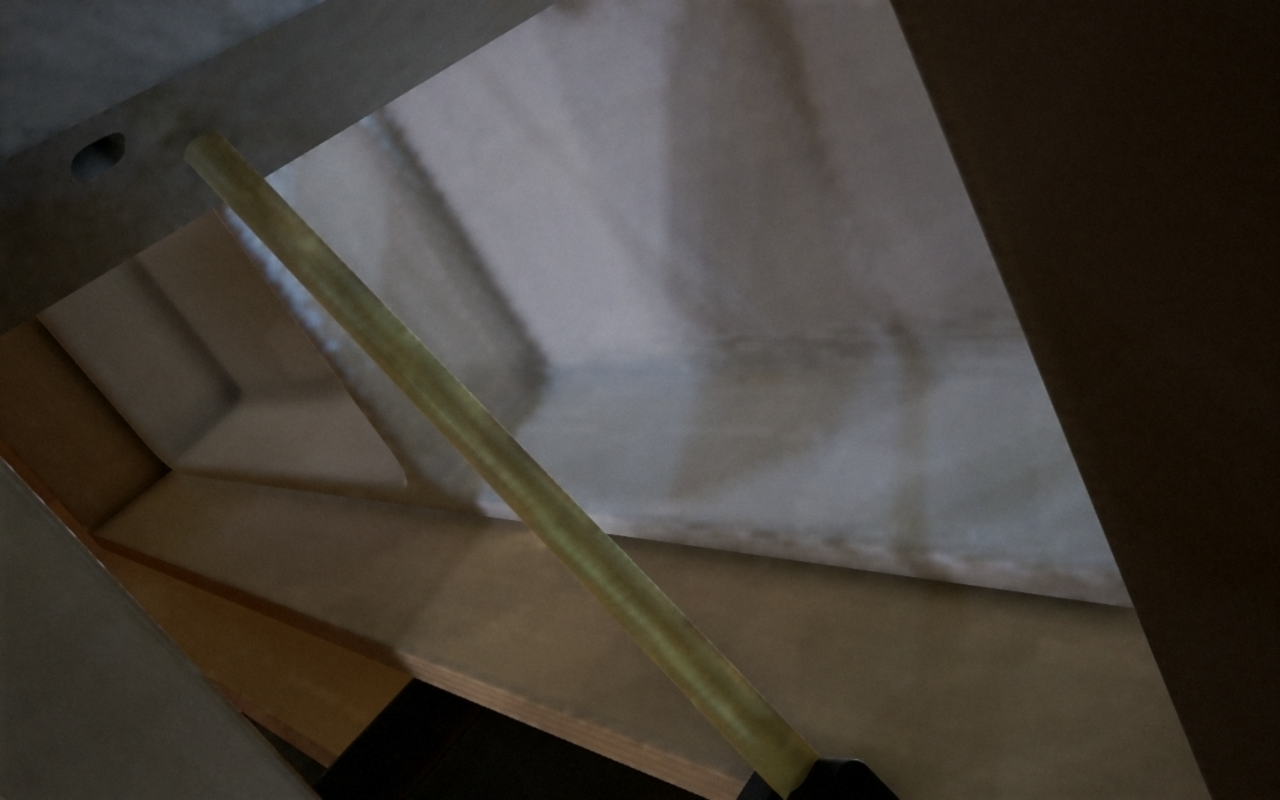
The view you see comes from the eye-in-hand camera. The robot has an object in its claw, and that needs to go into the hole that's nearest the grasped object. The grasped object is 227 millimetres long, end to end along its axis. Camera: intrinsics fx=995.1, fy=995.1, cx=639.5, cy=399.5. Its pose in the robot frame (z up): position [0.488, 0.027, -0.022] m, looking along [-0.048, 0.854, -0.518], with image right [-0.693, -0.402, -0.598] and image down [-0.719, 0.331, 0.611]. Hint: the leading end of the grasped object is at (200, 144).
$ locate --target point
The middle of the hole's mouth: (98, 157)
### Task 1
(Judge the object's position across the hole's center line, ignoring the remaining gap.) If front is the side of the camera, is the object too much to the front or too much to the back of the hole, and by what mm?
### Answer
Too much to the back, 7.7 mm.
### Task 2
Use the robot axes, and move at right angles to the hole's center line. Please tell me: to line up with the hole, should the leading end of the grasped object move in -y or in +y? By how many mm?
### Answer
-y, 4.3 mm
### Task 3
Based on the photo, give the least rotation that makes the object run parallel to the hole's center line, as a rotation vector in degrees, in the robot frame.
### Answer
[0, 1, 5]
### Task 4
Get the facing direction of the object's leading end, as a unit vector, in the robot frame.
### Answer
[1.00, -0.08, 0.02]
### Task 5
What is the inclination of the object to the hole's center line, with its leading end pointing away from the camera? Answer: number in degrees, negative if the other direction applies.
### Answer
-5
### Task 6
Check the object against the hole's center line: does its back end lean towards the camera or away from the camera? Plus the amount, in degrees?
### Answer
away, 5°
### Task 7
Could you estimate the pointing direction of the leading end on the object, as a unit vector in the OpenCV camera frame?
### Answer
[-0.67, -0.73, -0.12]
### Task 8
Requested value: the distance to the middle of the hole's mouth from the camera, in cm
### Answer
10.8 cm
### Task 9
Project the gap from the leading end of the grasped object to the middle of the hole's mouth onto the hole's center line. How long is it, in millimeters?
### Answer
1.7 mm
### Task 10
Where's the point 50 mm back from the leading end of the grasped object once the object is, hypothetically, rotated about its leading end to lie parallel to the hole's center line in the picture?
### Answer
(543, 494)
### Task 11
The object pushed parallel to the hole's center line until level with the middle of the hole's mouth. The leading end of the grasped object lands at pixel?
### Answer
(188, 132)
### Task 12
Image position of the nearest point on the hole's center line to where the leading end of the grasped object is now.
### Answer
(111, 170)
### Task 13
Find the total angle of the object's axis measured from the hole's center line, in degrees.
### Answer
5°
